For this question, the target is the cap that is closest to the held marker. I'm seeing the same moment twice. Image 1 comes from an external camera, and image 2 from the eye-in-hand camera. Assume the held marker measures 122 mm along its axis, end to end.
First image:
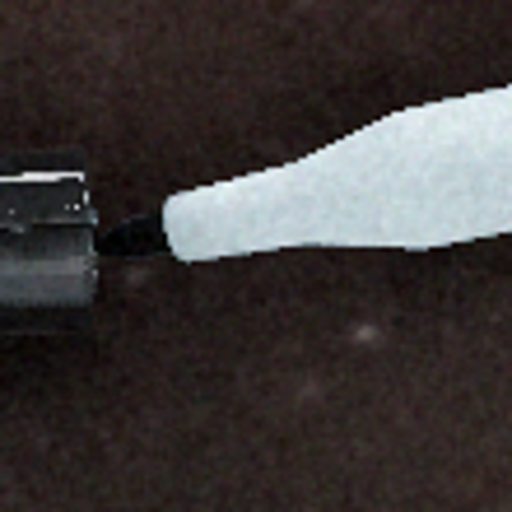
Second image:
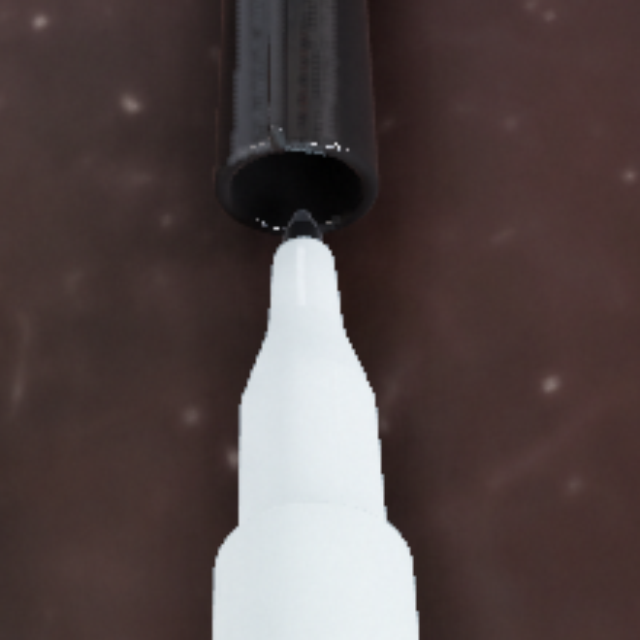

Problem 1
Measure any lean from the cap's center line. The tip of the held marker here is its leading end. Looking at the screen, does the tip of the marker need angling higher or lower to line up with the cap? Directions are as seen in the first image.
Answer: Higher
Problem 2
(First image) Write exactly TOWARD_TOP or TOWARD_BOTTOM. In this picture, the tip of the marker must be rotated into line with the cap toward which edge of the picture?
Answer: TOWARD_TOP
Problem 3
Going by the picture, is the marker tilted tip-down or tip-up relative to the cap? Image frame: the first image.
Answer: tip-down
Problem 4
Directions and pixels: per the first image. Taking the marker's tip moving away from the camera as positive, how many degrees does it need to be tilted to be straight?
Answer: -18°
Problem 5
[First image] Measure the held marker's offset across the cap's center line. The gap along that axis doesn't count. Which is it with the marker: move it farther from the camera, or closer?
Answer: Move it closer to the camera, 2 mm.
